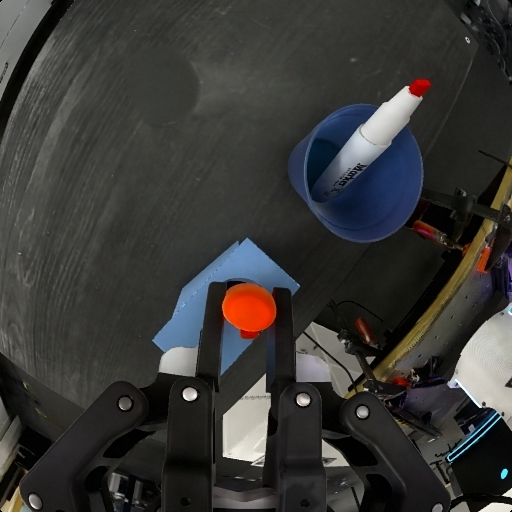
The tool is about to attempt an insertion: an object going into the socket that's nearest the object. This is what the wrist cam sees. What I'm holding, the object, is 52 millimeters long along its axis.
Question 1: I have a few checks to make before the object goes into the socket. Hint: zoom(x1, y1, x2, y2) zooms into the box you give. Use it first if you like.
zoom(150, 240, 270, 360)
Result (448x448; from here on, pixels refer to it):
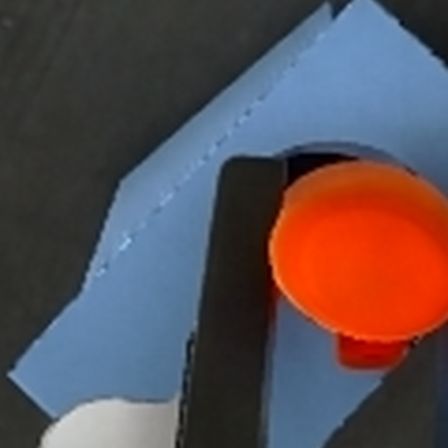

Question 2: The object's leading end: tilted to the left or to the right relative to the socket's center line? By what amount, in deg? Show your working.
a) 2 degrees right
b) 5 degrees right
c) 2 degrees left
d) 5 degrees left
Leading end at (357, 227)
50 mm back along its center line: (378, 278)
If it were straight, that would be at (428, 242)
The difference has a component of 49.3 px to the left
At about 11.89 px/mm, that's 49.3 / 11.89 = 4.1 mm
Its tail end leans asin(4.1 / 50) = 5° that way, so its leading end points to the right
Final answer: b

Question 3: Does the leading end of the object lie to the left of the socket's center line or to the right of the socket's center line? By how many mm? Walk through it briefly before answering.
Leading end at (357, 227), socket at (332, 222)
Gap along the axis ≈ 1.3 mm
Pushed straight in, it lands at (356, 227)
Its miss has a component of 23.4 px to the right
Scale that way ≈ 7.23 px/mm
Offset = 23.4 / 7.23 = 3.2 mm
Final answer: right, 3.2 mm

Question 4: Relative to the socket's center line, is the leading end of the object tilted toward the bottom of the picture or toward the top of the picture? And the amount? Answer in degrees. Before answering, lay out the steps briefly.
Leading end at (357, 227)
50 mm back along its center line: (378, 278)
If it were straight, that would be at (428, 242)
The difference has a component of 36.0 px toward the bottom of the picture
At about 11.94 px/mm, that's 36.0 / 11.94 = 3.0 mm
Its tail end leans asin(3.0 / 50) = 3° that way, so its leading end points toward the top of the picture
Final answer: up, 3 degrees
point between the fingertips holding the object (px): (364, 224)
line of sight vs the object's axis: 5 degrees
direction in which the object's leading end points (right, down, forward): [-0.08, 0.10, 0.99]
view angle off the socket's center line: 5 degrees
